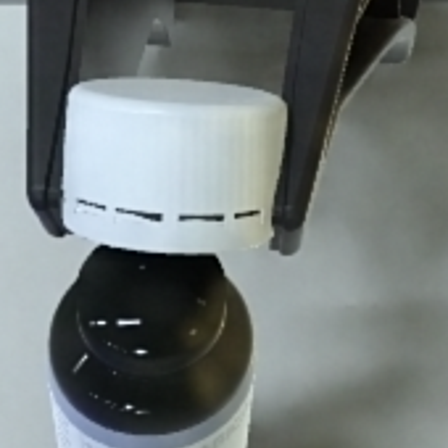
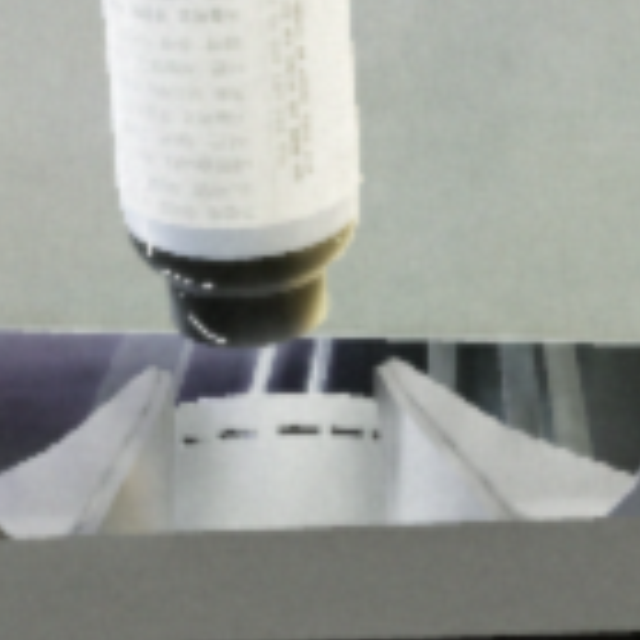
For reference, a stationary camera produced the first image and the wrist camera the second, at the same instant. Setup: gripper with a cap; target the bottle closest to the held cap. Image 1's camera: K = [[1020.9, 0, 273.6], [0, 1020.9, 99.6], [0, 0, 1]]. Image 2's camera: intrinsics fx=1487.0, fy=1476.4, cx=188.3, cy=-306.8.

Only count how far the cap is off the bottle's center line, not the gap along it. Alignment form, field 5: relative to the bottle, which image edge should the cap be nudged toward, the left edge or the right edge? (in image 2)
Left edge
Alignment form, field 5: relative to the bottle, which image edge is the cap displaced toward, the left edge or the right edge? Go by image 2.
Right edge
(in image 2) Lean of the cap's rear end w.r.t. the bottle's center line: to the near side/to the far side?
Near side
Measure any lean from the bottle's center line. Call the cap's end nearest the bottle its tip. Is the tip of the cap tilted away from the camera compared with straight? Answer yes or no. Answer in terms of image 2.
yes
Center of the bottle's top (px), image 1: (151, 285)
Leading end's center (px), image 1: (170, 225)
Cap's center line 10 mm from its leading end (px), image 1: (176, 126)
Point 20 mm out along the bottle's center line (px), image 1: (149, 159)
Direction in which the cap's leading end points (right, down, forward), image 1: [-0.07, 0.99, 0.12]
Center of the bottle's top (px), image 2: (249, 308)
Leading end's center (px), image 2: (276, 407)
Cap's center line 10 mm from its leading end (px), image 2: (282, 519)
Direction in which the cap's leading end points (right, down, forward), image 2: [-0.02, -0.84, 0.54]
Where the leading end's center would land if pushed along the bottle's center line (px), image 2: (268, 306)
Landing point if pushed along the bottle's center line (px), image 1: (170, 288)
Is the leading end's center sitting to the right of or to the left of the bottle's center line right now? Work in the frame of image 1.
Right
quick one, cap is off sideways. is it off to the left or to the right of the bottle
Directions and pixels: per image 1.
to the right
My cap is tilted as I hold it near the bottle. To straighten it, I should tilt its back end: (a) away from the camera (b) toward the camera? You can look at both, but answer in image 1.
b
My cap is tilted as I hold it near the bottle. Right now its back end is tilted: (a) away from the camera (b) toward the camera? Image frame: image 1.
a
